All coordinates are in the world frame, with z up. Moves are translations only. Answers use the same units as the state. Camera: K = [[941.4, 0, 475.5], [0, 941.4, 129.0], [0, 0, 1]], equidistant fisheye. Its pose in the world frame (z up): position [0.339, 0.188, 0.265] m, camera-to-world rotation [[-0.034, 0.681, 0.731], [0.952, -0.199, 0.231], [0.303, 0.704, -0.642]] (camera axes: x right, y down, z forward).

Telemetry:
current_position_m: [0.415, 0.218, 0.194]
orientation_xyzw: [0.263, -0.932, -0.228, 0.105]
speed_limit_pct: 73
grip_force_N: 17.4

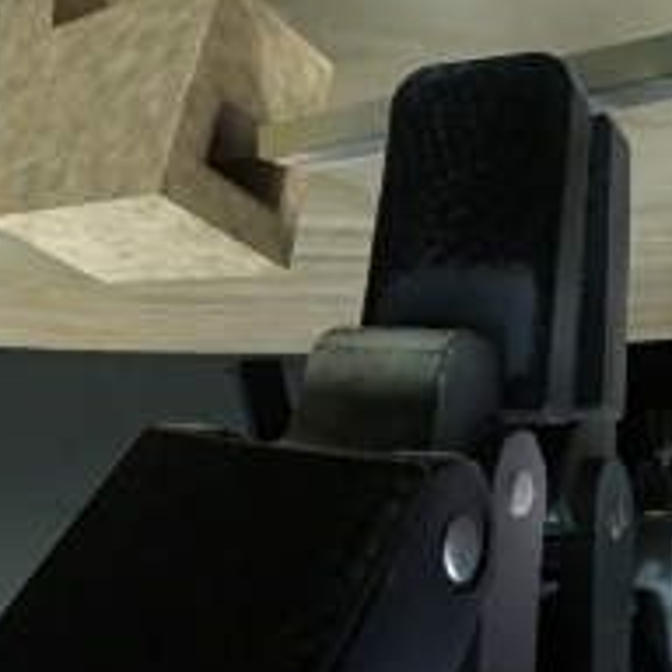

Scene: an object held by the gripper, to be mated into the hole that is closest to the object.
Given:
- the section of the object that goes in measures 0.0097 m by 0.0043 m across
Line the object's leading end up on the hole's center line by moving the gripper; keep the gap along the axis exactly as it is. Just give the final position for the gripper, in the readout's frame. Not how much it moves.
[0.415, 0.218, 0.194]
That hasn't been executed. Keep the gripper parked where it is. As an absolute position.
[0.415, 0.218, 0.194]
